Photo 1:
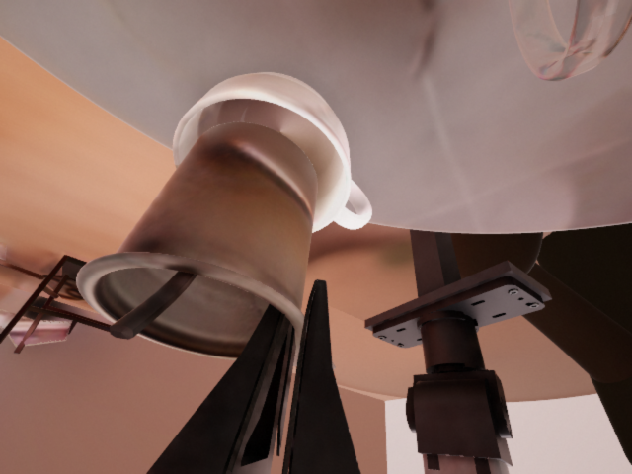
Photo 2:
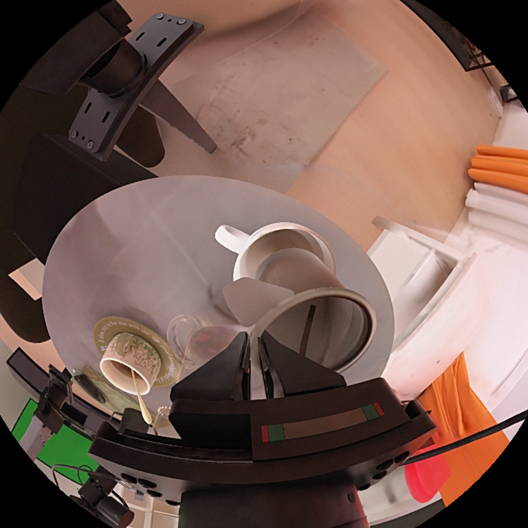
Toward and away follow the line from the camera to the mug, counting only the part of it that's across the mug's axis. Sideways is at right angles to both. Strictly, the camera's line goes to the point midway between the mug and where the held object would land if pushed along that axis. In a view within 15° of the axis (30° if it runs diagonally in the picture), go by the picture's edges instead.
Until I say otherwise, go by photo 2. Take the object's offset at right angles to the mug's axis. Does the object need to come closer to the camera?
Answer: Yes.
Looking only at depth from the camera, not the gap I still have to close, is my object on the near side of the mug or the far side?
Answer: It's on the far side.
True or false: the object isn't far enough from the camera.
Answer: False
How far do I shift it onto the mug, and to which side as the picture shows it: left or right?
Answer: 1.0 mm to the left
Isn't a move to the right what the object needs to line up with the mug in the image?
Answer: No
